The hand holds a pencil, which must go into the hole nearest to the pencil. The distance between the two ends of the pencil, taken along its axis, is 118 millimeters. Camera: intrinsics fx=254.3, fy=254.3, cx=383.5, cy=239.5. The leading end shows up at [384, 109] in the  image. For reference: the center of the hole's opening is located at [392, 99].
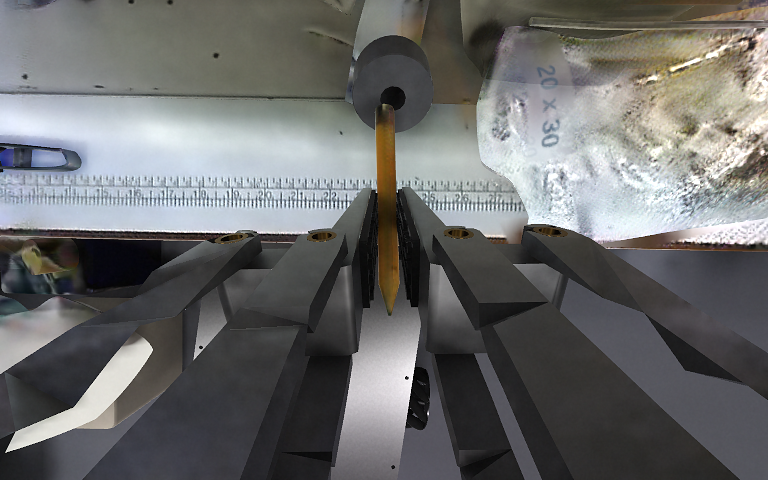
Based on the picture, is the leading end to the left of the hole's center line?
Yes

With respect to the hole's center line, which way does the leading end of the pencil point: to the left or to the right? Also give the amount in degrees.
1° right

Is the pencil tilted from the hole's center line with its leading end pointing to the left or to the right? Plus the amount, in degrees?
1° right

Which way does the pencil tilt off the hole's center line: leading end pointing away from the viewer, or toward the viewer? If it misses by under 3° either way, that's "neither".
Toward

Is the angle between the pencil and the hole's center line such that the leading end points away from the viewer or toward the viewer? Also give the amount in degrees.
15° toward
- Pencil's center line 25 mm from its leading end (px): [385, 146]
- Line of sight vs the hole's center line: 32°
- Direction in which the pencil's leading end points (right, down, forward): [-0.02, -0.97, 0.23]
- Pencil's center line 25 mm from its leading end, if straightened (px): [385, 137]
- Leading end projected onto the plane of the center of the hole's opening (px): [384, 100]
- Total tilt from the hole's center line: 16°
